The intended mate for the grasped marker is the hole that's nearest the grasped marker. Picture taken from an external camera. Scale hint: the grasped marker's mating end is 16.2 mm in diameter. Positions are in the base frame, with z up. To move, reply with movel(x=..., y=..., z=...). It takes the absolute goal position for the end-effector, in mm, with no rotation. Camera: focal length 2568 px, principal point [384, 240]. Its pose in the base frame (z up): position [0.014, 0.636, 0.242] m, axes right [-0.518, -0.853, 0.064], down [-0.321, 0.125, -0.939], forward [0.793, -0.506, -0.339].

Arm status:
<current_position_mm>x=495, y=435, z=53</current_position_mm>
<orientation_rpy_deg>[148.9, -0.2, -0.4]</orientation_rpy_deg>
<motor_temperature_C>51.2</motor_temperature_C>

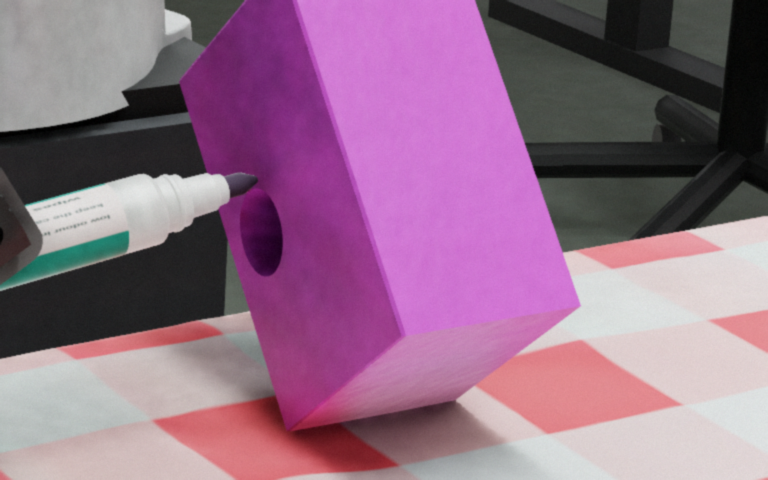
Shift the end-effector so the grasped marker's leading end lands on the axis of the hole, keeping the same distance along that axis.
movel(x=495, y=435, z=40)
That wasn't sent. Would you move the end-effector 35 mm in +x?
movel(x=530, y=435, z=53)
